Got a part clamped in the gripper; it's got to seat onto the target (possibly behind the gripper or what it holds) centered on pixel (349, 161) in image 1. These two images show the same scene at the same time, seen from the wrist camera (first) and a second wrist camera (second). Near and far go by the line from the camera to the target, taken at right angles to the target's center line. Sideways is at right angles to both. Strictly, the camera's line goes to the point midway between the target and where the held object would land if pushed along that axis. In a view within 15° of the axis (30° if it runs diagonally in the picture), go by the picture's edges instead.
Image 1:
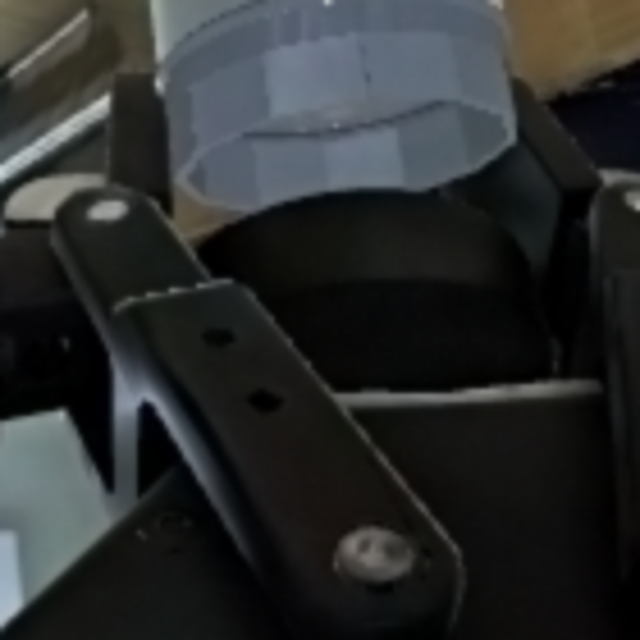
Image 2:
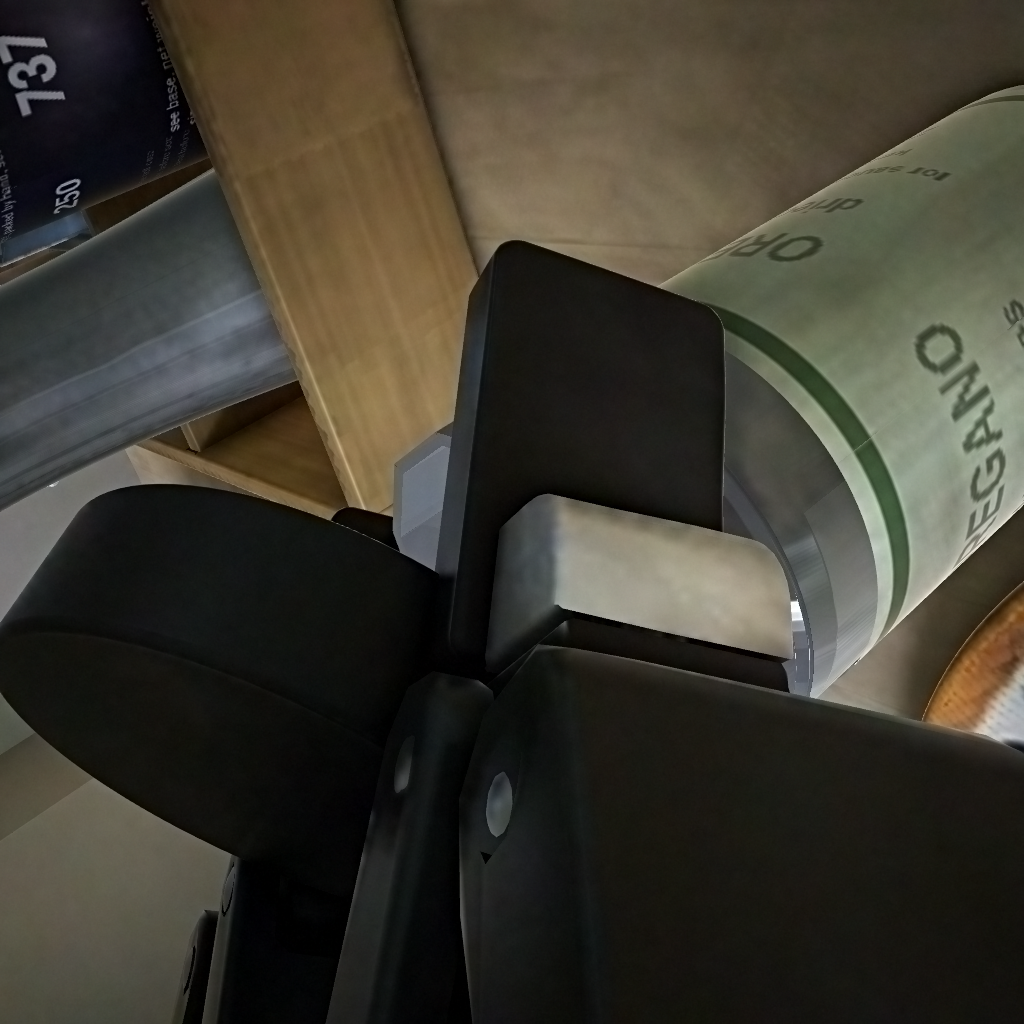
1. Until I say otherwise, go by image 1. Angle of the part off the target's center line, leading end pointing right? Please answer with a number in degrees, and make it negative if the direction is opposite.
-2
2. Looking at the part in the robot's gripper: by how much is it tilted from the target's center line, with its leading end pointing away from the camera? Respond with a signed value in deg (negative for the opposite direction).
+28
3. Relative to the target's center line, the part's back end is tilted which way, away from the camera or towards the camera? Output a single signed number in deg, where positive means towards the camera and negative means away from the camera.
+28
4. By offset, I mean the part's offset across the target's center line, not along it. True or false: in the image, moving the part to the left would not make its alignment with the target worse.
False
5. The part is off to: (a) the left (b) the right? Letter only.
a
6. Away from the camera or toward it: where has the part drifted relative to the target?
Away from it
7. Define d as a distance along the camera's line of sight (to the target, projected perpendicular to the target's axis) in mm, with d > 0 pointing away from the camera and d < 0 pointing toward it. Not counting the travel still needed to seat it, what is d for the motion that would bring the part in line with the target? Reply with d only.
-8.7
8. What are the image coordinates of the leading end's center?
(343, 323)
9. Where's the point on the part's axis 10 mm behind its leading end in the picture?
(354, 385)
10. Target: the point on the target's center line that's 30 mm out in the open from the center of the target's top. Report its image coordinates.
(382, 395)
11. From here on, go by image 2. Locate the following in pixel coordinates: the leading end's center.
(326, 659)
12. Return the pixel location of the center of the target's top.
(532, 633)
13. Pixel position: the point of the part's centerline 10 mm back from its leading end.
(277, 757)
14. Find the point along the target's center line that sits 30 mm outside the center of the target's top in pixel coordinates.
(284, 821)
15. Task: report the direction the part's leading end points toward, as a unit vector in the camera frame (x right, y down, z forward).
[0.34, -0.77, 0.54]
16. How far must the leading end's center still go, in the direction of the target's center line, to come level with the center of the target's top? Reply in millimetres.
18.9 mm
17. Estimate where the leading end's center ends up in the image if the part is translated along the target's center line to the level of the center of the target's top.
(480, 553)
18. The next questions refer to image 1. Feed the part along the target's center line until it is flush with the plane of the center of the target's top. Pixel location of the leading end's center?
(324, 185)
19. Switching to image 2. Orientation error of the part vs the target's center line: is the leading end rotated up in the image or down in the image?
Up
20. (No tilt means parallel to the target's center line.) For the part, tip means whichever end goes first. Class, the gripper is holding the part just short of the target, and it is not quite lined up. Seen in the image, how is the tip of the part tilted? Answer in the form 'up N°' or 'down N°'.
up 27°
